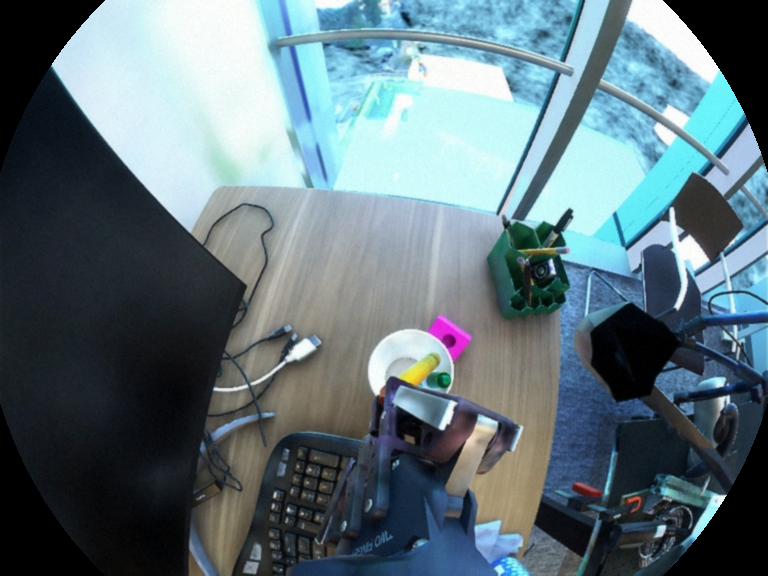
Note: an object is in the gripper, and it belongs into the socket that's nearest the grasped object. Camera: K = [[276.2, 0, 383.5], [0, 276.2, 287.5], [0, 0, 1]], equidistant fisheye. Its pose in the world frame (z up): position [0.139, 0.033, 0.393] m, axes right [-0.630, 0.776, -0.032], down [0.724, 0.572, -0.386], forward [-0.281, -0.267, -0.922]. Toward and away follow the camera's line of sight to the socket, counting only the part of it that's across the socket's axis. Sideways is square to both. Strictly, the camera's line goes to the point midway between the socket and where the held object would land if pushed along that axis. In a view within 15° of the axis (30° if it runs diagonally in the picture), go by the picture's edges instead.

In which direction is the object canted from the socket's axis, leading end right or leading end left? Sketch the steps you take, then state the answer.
Leading end at (433, 359)
50 mm back along its center line: (416, 374)
If it were straight, that would be at (420, 378)
The difference has a component of 5.9 px left
At about 1.18 px/mm, that's 5.9 / 1.18 = 5.0 mm
Its back end leans asin(5.0 / 50) = 6° that way, so its leading end points right
=> Right

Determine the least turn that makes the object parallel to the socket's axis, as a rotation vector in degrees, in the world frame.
[-5, 1, 3]

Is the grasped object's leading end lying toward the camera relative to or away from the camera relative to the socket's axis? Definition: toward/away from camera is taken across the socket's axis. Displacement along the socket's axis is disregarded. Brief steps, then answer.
Leading end at (433, 359), socket at (448, 341)
Gap along the axis ≈ 91.2 mm
Pushed straight in, it lands at (447, 337)
Its miss has a component of 2.2 px toward the camera
Scale that way ≈ 0.73 px/mm
Offset = 2.2 / 0.73 = 3.0 mm
=> Toward

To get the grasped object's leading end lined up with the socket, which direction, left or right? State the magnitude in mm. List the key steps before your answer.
Leading end at (433, 359), socket at (448, 341)
Gap along the axis ≈ 91.2 mm
Pushed straight in, it lands at (447, 337)
Its miss has a component of 2.8 px left
Scale that way ≈ 0.75 px/mm
Offset = 2.8 / 0.75 = 3.7 mm
=> Right, 3.7 mm
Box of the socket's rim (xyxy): [441, 334, 455, 348]
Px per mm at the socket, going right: 0.7
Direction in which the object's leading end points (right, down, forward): [0.44, 0.00, 0.90]
